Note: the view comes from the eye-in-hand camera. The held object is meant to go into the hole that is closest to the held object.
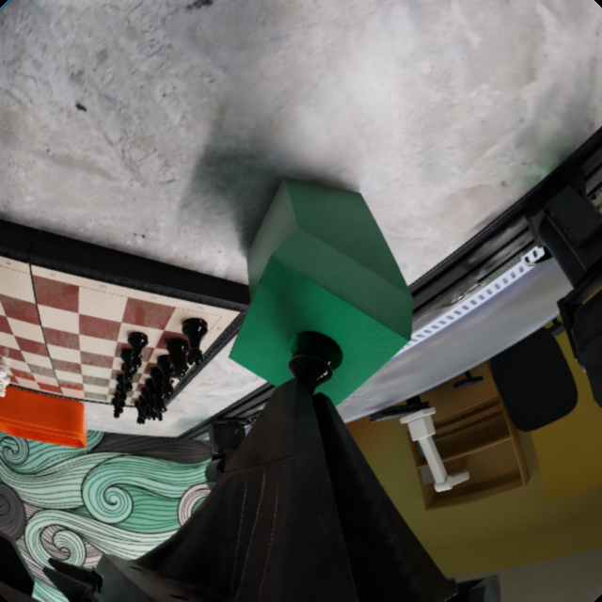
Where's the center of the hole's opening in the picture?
(315,352)
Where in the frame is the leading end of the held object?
(312,359)
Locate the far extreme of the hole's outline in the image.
(308,368)
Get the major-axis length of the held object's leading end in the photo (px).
43 px
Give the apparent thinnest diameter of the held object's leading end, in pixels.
19 px
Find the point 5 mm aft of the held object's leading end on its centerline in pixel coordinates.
(309,372)
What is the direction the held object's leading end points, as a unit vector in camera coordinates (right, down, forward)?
[0.26, -0.76, 0.60]
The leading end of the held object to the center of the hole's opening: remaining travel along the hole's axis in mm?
3.4 mm
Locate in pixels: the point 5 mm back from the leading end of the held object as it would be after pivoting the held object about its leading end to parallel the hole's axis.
(308,369)
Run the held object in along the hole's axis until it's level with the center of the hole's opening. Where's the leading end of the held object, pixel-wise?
(315,353)
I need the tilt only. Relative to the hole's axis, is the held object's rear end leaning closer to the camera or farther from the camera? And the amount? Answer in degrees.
Farther, 15°
